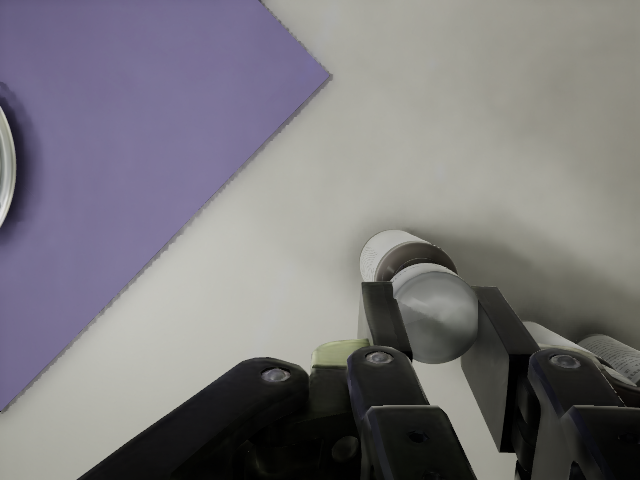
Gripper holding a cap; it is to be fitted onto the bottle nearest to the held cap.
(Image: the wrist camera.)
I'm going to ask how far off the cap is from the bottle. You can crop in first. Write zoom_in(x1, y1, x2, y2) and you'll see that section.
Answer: zoom_in(330, 240, 490, 400)
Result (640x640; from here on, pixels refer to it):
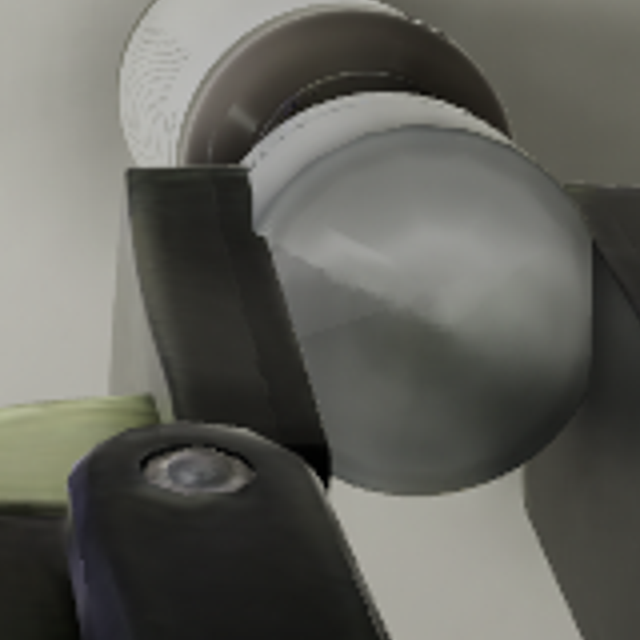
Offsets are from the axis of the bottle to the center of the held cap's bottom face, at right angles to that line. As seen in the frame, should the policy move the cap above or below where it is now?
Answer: Above
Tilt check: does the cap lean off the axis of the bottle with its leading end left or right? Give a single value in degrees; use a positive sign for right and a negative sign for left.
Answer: 0
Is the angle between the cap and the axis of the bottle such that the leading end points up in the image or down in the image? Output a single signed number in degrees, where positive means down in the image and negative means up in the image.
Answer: -1
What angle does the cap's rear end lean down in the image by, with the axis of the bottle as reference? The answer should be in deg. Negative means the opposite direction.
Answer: 1
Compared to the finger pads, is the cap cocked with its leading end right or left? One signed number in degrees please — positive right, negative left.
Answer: 0
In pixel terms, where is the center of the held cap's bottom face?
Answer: [380, 268]
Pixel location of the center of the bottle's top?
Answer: [374, 196]
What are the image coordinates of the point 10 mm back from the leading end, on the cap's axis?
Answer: [412, 302]
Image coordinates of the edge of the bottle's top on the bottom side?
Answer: [372, 313]
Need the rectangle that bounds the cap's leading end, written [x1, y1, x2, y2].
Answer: [202, 92, 557, 443]
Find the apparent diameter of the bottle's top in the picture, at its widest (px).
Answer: 237 px
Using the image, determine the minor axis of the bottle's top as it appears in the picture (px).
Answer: 231 px
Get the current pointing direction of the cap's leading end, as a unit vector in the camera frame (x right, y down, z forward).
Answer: [-0.04, -0.10, 0.99]
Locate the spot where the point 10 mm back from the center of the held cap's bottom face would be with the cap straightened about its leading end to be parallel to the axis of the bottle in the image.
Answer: [411, 298]
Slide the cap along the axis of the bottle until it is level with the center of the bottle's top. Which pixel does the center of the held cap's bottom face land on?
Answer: [319, 210]
